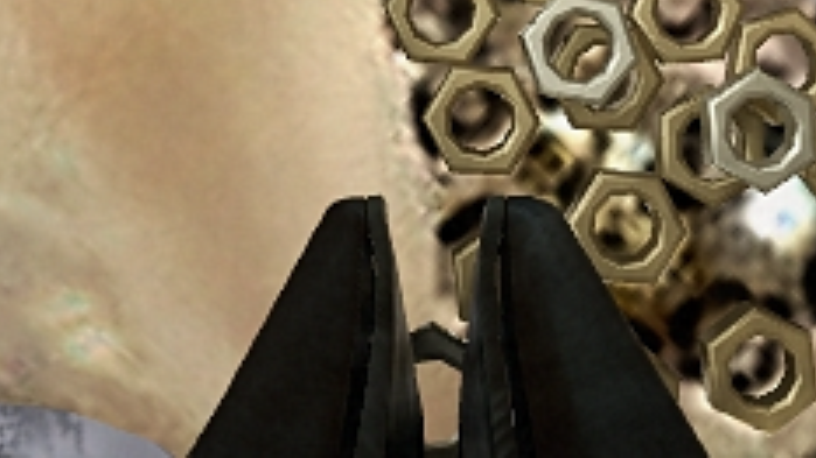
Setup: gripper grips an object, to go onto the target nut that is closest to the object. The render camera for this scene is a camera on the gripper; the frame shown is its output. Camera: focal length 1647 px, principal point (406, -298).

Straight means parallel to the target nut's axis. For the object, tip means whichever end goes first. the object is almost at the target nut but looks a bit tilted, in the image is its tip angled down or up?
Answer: its tip is angled down.
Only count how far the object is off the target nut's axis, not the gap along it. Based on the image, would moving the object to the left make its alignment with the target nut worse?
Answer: Yes
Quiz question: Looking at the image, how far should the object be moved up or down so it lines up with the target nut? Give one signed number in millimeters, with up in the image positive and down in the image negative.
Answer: +7 mm
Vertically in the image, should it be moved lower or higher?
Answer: Higher
